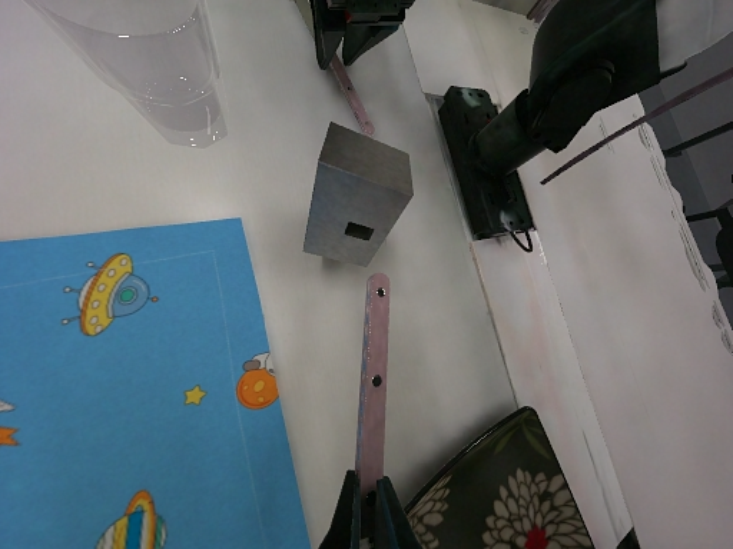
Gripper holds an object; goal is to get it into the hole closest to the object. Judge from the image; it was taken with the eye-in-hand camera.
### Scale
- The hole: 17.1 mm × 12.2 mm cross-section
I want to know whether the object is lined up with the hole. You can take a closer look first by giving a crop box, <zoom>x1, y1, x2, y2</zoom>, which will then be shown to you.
<zoom>260, 160, 460, 360</zoom>
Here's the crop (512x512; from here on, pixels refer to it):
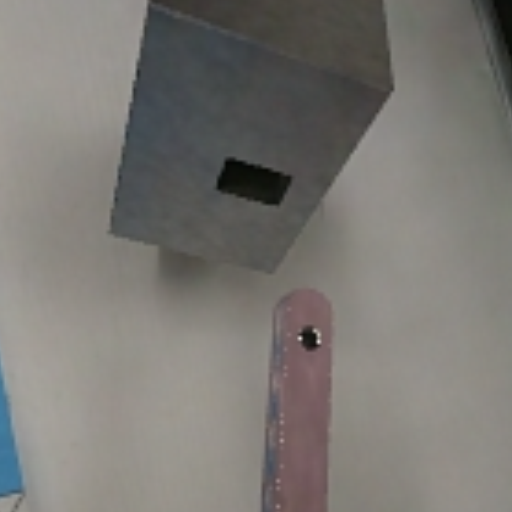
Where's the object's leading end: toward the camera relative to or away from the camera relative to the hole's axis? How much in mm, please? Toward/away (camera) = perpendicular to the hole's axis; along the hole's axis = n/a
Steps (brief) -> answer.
Leading end at (304, 291), hole at (253, 183)
Gap along the axis ≈ 25.6 mm
Pushed straight in, it lands at (306, 209)
Its miss has a component of 23.7 px away from the camera
Scale that way ≈ 2.72 px/mm
Offset = 23.7 / 2.72 = 8.7 mm
Final answer: Away, 8.7 mm
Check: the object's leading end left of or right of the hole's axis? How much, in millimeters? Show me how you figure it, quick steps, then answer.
Leading end at (304, 291), hole at (253, 183)
Gap along the axis ≈ 25.6 mm
Pushed straight in, it lands at (306, 209)
Its miss has a component of 53.8 px right
Scale that way ≈ 3.96 px/mm
Offset = 53.8 / 3.96 = 13.6 mm
Final answer: Right, 13.6 mm
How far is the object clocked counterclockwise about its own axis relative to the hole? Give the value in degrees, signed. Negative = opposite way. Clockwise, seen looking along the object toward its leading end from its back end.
-8
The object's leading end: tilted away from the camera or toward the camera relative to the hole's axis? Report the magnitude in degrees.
Toward, 15°
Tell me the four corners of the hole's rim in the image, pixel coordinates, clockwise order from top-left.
(226, 156), (295, 176), (277, 207), (213, 189)
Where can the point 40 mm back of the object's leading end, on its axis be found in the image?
(295, 470)
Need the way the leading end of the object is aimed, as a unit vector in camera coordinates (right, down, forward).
[0.07, -0.95, 0.32]
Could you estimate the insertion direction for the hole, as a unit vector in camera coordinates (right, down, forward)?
[0.05, -0.84, 0.55]
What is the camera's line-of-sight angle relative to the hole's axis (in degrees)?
46°
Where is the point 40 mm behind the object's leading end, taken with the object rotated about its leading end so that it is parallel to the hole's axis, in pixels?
(301, 463)
